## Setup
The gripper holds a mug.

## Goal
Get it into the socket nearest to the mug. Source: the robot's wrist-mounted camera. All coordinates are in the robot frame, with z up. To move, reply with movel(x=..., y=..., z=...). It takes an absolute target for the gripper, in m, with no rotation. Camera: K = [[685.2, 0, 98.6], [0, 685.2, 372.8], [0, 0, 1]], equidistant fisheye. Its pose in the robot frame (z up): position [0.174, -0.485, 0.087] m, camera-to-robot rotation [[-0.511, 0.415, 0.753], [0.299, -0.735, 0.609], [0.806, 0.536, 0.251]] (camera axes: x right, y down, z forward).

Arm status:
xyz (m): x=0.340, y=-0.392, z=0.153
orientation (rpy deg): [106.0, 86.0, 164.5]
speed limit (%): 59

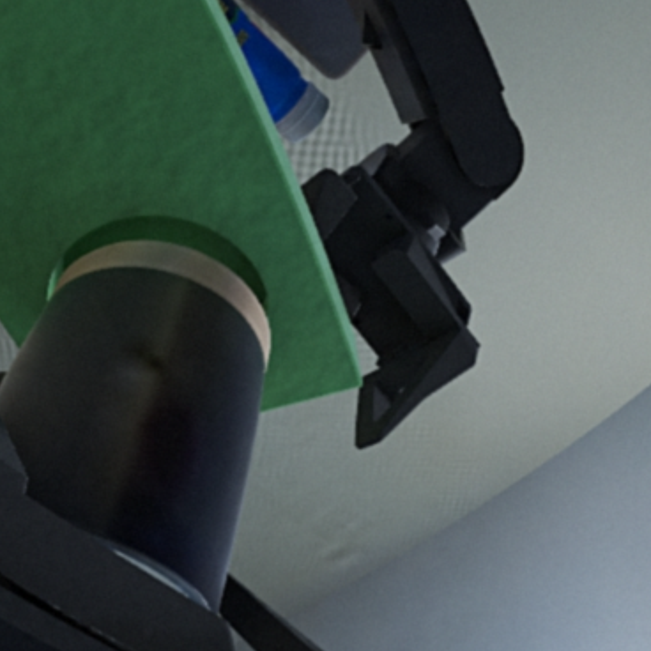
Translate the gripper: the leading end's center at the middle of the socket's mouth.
movel(x=0.346, y=-0.383, z=0.152)

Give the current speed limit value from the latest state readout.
59%
